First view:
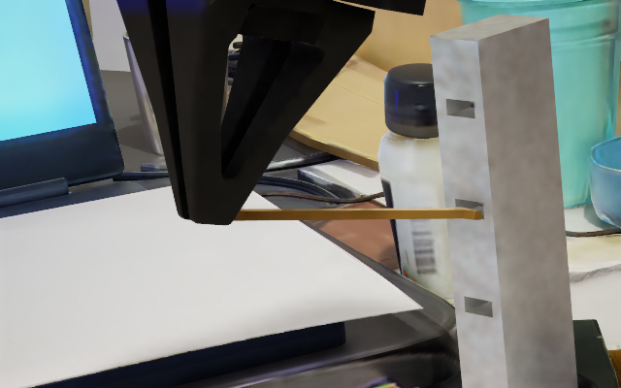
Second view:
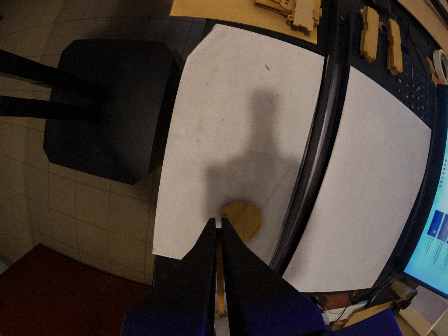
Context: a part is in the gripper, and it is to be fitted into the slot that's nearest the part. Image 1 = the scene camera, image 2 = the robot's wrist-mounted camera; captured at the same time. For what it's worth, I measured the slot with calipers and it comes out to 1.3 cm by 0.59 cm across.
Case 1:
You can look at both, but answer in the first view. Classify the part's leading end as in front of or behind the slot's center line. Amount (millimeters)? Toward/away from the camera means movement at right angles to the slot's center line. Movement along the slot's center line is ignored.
In front, 3.1 mm
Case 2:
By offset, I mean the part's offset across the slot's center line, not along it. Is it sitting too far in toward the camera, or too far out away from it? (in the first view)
Too far in toward the camera
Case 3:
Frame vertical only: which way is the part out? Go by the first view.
Toward the bottom
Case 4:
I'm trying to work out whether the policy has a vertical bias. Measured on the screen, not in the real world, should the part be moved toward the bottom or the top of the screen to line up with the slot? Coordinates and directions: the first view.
Top
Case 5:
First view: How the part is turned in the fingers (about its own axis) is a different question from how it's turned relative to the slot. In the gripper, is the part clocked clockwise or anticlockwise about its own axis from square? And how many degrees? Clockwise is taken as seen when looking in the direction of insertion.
Anticlockwise, 4 deg
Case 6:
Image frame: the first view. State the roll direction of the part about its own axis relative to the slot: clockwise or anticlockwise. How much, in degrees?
Clockwise, 1 deg
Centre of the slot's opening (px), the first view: (469, 208)
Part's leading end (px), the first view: (471, 213)
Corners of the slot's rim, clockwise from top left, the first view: (454, 198), (483, 202), (484, 219), (456, 214)
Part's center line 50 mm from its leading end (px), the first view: (362, 214)
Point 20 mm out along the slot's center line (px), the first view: (430, 224)
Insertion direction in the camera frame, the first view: [0.71, -0.25, 0.65]
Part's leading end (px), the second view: (220, 313)
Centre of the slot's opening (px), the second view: (224, 314)
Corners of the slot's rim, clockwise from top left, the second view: (217, 313), (231, 311), (232, 316), (218, 317)
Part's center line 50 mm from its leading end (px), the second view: (219, 288)
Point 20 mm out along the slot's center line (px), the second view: (222, 302)
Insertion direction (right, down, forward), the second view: [0.10, 0.98, 0.18]
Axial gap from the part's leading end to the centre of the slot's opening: 3.1 mm
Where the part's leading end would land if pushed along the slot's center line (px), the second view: (221, 315)
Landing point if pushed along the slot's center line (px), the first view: (477, 211)
